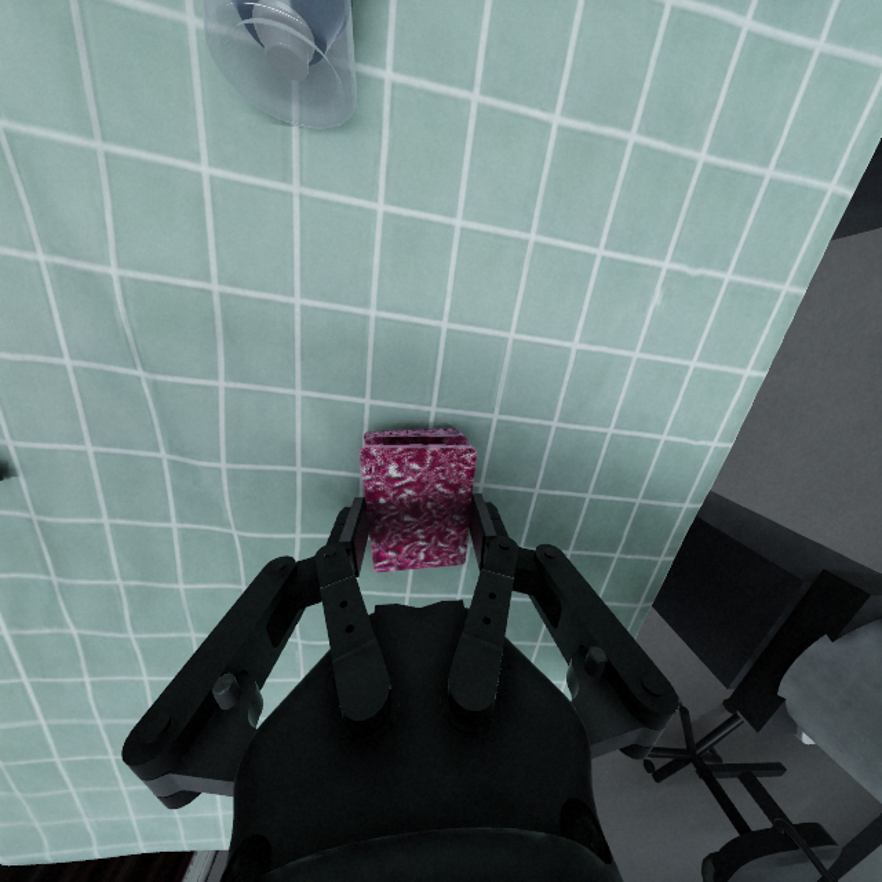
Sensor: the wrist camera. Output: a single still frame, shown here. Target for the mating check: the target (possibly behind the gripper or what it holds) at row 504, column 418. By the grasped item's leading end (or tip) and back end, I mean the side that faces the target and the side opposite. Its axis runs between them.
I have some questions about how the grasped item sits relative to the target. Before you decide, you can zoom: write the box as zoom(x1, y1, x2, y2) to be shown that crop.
zoom(260, 360, 540, 640)
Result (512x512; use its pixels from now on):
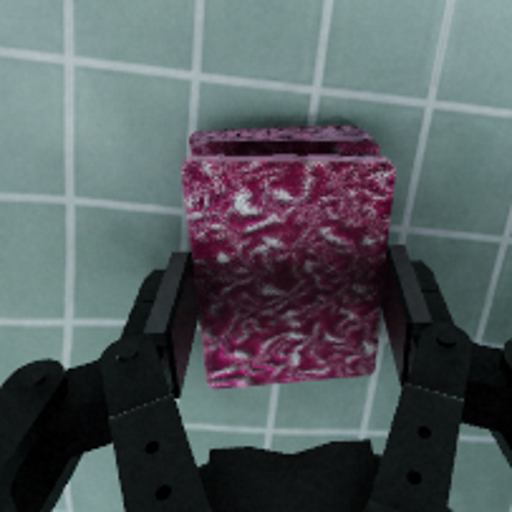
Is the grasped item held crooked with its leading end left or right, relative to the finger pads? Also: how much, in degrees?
Unclear from this view: probably between 19° left and 14° right. A closer look or another angle would help.
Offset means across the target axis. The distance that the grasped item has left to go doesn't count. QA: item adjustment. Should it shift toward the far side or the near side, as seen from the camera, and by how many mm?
Far side, 2.8 mm
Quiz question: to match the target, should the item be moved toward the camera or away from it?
Away from it
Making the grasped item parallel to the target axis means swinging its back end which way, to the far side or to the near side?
Near side
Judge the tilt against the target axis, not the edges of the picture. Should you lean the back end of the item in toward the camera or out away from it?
toward
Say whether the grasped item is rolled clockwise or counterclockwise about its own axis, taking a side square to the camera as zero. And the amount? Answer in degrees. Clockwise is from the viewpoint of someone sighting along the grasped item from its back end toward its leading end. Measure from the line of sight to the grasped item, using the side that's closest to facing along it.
1° counterclockwise
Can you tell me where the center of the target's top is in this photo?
(288, 265)
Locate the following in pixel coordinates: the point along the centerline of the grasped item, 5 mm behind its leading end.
(290, 287)
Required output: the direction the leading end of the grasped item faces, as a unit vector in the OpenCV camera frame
[-0.07, -0.47, 0.88]
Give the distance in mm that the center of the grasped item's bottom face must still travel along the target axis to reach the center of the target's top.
11.2 mm
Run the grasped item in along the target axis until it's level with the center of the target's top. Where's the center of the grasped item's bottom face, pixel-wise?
(290, 258)
